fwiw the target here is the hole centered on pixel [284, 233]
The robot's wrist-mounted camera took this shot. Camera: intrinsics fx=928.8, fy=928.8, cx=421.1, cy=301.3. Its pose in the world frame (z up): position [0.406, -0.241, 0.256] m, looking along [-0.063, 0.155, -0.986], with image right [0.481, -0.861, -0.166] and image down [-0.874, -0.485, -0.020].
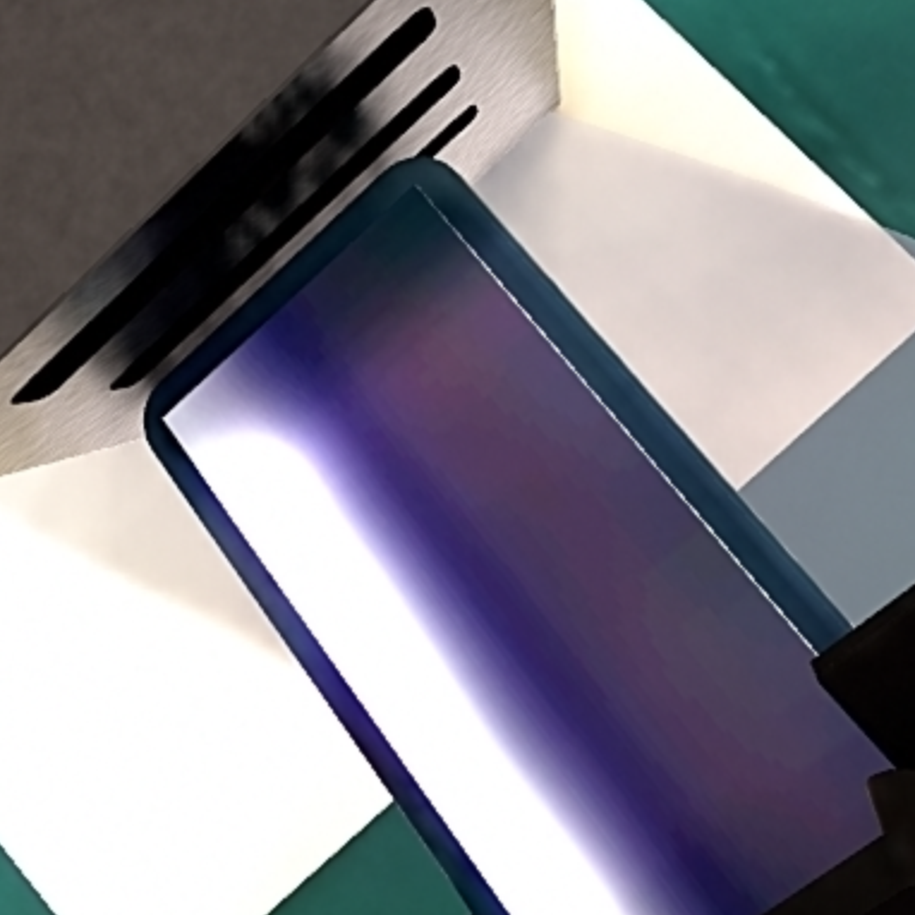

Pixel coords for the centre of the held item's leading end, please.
(273, 279)

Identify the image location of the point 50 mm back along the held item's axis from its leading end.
(429, 480)

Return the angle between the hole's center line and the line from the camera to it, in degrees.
74°

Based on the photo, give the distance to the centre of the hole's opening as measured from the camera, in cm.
17.1 cm

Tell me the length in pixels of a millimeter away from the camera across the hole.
1.5

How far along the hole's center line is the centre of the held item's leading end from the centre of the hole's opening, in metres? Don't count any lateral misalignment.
0.001 m

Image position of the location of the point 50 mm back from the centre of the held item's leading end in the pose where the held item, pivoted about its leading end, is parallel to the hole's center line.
(440, 472)

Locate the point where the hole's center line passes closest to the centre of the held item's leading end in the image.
(288, 238)

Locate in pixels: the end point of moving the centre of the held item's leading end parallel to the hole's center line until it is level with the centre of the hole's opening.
(270, 275)

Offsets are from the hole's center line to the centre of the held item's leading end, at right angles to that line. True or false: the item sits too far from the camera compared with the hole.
True

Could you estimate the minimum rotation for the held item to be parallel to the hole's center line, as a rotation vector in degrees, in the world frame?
[7, -2, 1]

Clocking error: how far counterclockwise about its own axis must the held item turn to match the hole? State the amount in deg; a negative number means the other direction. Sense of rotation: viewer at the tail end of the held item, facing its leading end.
-4

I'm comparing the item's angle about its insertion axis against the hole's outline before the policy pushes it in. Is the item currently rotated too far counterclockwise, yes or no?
Yes.

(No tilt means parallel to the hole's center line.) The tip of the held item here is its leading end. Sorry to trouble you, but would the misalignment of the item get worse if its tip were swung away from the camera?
Yes

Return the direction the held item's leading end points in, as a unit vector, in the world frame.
[0.34, 0.93, -0.12]

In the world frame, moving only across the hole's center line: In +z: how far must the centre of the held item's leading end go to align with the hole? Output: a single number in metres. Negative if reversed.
0.015

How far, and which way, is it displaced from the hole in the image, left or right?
7 mm left
